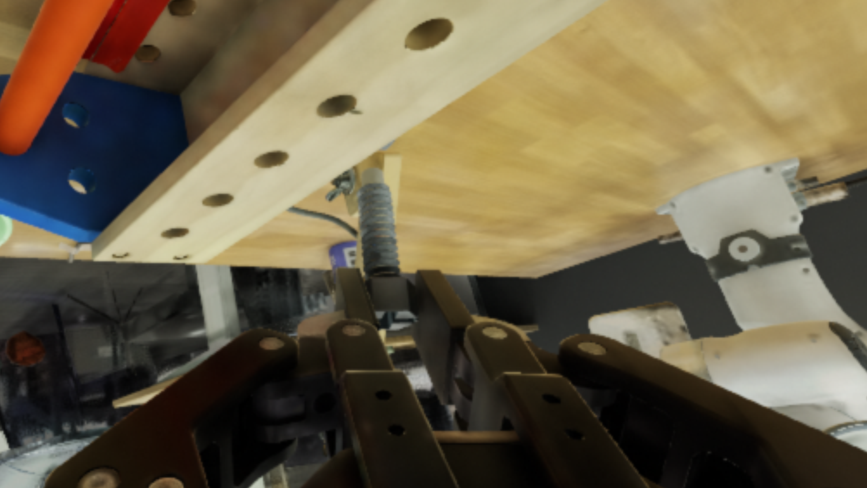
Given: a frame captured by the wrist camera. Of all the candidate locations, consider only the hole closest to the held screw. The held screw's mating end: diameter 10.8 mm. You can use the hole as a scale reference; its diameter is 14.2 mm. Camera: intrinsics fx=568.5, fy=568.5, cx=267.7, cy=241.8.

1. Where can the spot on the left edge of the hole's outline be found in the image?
[316, 113]
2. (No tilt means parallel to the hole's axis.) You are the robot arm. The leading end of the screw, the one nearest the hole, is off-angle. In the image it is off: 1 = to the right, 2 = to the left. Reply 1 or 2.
1
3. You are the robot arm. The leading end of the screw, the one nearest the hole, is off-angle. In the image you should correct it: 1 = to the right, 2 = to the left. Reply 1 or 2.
2
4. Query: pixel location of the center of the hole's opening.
[336, 107]
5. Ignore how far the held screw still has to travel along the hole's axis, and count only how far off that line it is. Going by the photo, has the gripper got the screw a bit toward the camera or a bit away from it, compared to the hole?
A bit toward the camera, 1.9 mm.
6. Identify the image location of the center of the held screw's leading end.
[371, 173]
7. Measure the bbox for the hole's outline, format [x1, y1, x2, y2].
[316, 95, 356, 118]
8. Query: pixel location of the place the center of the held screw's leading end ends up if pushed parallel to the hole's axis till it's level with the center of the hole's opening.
[351, 99]
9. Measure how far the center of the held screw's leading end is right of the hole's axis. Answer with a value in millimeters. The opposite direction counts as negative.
5.6
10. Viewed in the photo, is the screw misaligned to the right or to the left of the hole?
Right
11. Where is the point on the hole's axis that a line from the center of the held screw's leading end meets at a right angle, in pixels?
[356, 179]
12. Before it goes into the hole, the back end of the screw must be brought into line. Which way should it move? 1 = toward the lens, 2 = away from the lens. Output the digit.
2
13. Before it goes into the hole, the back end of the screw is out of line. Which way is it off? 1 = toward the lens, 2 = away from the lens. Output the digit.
1
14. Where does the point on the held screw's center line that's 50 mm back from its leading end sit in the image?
[386, 316]
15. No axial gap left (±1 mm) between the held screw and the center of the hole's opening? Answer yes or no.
no
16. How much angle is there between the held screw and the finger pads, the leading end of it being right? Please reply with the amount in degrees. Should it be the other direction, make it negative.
-1
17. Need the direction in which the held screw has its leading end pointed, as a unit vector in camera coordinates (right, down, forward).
[0.00, -0.89, 0.45]
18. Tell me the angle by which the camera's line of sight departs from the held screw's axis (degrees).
57°
